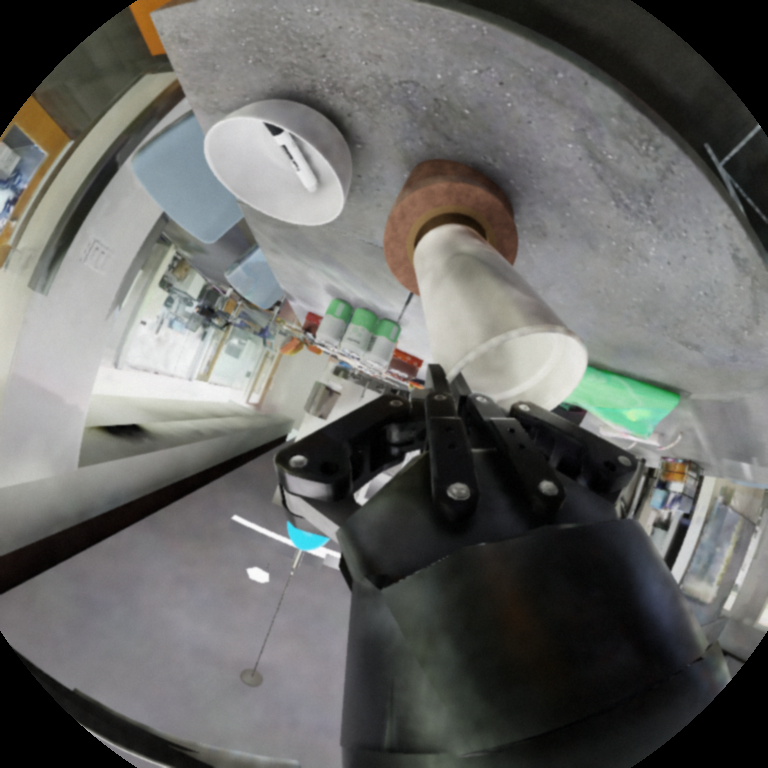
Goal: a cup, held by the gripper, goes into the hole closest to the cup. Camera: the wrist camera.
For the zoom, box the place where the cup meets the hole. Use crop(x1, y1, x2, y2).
crop(340, 150, 620, 430)
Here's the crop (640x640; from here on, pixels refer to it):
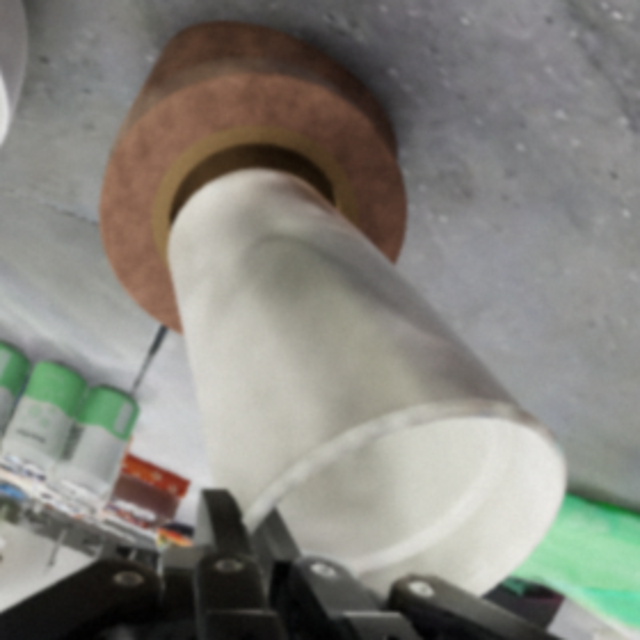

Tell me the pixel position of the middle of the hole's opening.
[256, 223]

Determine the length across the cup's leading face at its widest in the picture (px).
166 px

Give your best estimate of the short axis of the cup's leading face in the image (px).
141 px

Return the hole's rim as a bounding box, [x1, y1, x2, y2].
[170, 143, 341, 296]

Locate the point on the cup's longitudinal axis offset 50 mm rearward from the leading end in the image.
[291, 315]

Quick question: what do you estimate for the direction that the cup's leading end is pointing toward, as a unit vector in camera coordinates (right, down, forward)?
[-0.11, -0.78, 0.62]

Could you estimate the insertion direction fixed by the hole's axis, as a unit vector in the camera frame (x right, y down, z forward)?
[0.07, -0.75, 0.66]

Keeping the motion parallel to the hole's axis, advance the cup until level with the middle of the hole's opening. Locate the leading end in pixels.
[246, 224]

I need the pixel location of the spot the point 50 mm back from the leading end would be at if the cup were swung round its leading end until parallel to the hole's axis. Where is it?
[265, 309]

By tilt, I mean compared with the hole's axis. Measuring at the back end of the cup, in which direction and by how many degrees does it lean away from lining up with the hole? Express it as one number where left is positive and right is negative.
-9°

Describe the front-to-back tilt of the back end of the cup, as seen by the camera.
Leaning away from the camera

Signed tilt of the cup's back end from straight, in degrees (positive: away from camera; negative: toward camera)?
+6°

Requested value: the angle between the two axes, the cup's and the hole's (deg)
11°
